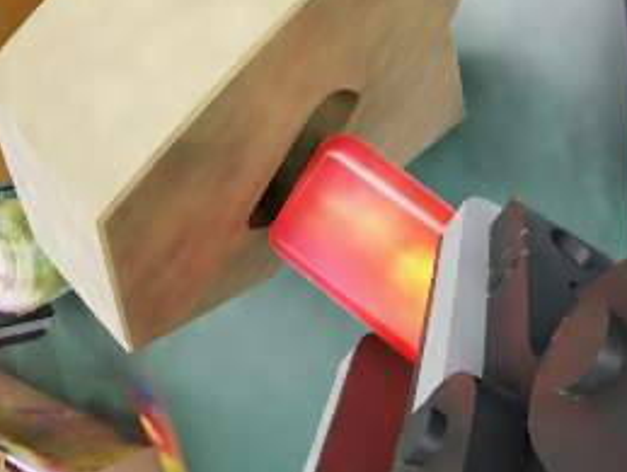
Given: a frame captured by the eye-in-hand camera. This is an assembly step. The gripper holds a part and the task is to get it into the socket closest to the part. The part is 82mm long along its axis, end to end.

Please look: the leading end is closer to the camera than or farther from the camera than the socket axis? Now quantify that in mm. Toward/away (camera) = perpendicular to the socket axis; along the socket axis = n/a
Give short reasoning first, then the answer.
Leading end at (300,184), socket at (302,163)
Gap along the axis ≈ 2.2 mm
Pushed straight in, it lands at (290,175)
Its miss has a component of 0.8 px closer to the camera
Scale that way ≈ 1.97 px/mm
Offset = 0.8 / 1.97 = 0.4 mm
=> Closer, 0.4 mm

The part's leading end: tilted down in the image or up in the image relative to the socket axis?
Down

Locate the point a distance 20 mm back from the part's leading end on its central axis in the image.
(398,262)

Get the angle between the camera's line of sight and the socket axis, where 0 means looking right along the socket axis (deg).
71°

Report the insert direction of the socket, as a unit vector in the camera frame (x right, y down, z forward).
[-0.73, -0.63, 0.25]

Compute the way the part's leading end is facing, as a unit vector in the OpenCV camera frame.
[-0.77, -0.60, 0.23]

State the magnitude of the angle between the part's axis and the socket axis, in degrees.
3°
